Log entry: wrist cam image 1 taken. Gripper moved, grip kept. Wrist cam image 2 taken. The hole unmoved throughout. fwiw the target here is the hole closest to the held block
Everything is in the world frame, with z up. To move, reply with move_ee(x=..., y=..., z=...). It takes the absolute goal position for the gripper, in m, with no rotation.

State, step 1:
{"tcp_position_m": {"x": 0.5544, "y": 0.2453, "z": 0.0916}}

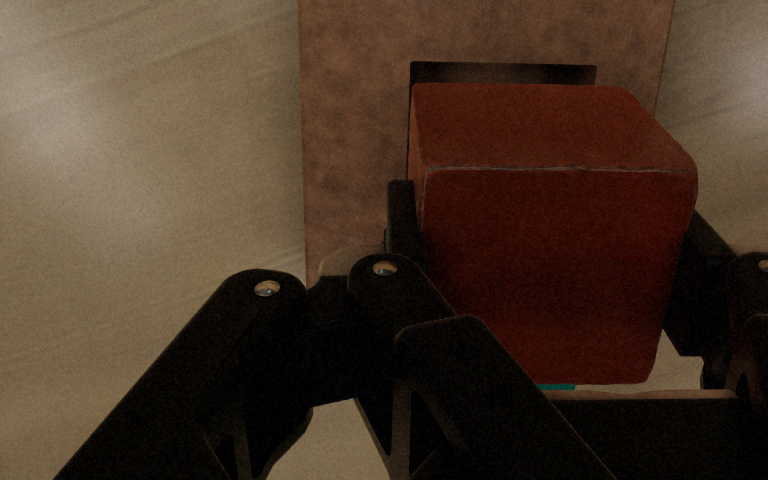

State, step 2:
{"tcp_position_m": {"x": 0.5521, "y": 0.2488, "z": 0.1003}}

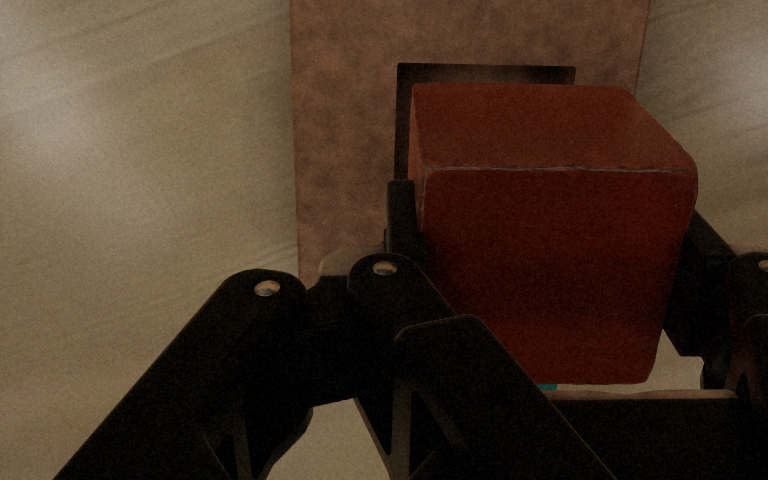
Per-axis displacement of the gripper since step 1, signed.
{"x": -0.0023, "y": 0.0035, "z": 0.0087}
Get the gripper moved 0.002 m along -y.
move_ee(x=0.5521, y=0.2468, z=0.1003)
